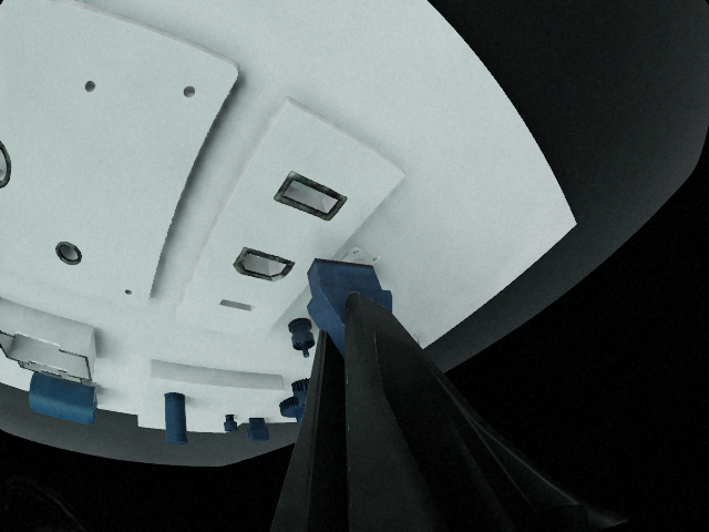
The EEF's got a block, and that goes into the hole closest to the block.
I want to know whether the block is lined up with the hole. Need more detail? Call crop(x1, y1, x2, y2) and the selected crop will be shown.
crop(240, 150, 440, 350)
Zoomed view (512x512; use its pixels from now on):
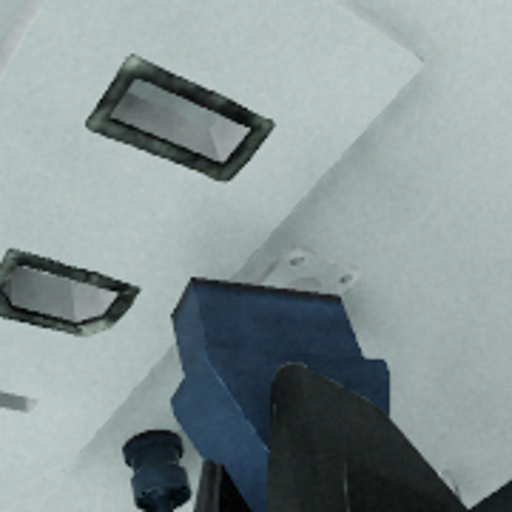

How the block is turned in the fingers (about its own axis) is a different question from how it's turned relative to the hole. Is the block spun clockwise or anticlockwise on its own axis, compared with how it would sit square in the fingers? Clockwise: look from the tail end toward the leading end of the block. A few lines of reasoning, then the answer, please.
Across its leading end, its midline runs from [180, 296] to [327, 313]
Square in the fingers, that would run from [188, 285] to [318, 322]
So it's rolled about 12° anticlockwise
So: Anticlockwise

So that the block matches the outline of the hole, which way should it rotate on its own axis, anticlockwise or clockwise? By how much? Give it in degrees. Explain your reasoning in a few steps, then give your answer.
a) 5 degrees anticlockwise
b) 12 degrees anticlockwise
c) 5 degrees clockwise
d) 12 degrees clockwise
Across its leading end, its midline runs from [180, 296] to [327, 313]
Matched to the hole, that would run from [188, 285] to [317, 323]
So it's rolled about 12° anticlockwise
So: d

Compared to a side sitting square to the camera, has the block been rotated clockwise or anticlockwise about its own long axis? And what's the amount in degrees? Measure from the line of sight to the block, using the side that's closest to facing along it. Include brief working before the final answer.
Across its leading end, its midline runs from [180, 296] to [327, 313]
Square to the camera, that would run from [178, 329] to [336, 281]
So it's rolled about 36° clockwise
So: 36 degrees clockwise

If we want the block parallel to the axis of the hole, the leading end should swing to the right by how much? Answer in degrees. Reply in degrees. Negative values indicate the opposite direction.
-1

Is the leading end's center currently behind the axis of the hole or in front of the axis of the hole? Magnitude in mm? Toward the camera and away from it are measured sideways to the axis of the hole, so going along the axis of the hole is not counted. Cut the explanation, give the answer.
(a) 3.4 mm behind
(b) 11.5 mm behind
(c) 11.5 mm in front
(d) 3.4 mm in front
a

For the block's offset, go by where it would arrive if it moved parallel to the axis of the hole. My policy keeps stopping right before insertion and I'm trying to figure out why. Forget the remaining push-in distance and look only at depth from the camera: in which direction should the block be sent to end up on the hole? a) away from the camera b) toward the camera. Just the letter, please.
b

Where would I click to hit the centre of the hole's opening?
[182, 125]

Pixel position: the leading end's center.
[257, 305]

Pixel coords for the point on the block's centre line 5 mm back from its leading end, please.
[268, 341]

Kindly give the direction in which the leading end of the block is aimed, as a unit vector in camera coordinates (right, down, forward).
[-0.26, -0.76, 0.60]

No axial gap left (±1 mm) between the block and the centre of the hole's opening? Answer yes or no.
No

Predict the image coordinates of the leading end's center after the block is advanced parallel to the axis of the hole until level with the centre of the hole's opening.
[204, 139]

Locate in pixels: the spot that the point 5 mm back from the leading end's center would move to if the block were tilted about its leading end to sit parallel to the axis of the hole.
[268, 340]
